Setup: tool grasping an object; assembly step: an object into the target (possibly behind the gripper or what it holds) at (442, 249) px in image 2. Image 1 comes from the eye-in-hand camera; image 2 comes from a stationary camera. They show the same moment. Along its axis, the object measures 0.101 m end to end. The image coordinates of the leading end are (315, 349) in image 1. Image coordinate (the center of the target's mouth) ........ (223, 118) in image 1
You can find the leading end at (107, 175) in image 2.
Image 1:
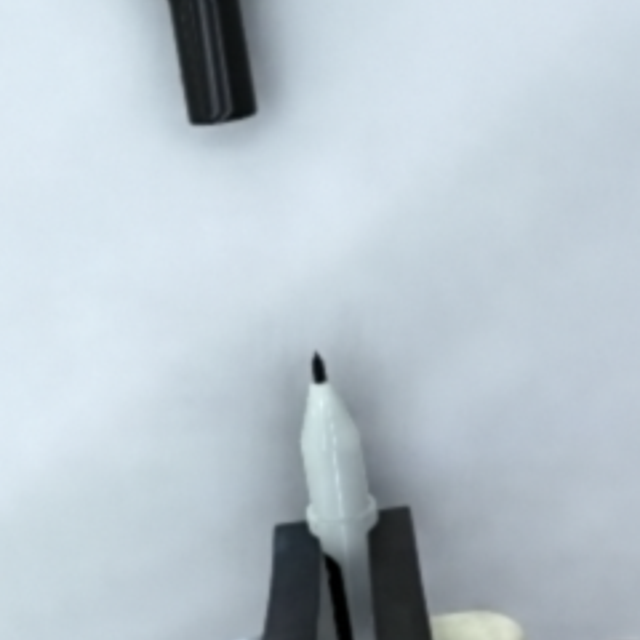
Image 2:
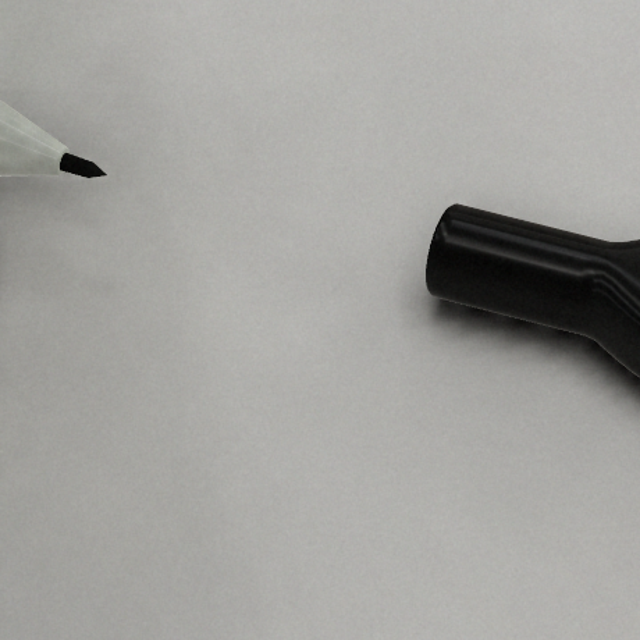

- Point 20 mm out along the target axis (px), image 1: (247, 252)
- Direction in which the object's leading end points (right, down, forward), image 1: [-0.16, -0.98, -0.14]
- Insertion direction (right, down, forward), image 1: [-0.15, -0.96, -0.22]
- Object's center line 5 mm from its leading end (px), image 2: (63, 161)
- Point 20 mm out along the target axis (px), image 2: (266, 205)
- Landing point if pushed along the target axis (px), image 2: (411, 252)
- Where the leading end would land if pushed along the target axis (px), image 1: (277, 117)
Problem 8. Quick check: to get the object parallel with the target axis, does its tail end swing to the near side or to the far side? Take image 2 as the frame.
Far side
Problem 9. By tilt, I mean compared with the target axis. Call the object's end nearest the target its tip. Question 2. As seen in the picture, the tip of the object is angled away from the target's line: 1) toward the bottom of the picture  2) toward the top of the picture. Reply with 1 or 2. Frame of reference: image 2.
1
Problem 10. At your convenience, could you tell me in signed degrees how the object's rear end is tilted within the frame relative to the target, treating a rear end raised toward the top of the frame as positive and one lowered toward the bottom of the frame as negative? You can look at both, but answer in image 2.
+3°
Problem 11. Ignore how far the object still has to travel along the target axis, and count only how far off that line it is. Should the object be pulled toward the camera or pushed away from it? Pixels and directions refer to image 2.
pushed
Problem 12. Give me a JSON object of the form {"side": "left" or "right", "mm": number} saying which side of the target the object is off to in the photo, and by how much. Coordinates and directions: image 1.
{"side": "right", "mm": 7.3}
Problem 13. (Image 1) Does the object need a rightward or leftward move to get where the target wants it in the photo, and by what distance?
Leftward, 7.3 mm
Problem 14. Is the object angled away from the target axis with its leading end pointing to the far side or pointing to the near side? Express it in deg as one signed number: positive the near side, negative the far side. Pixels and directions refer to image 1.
-5
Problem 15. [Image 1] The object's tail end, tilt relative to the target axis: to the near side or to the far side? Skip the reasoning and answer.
Near side
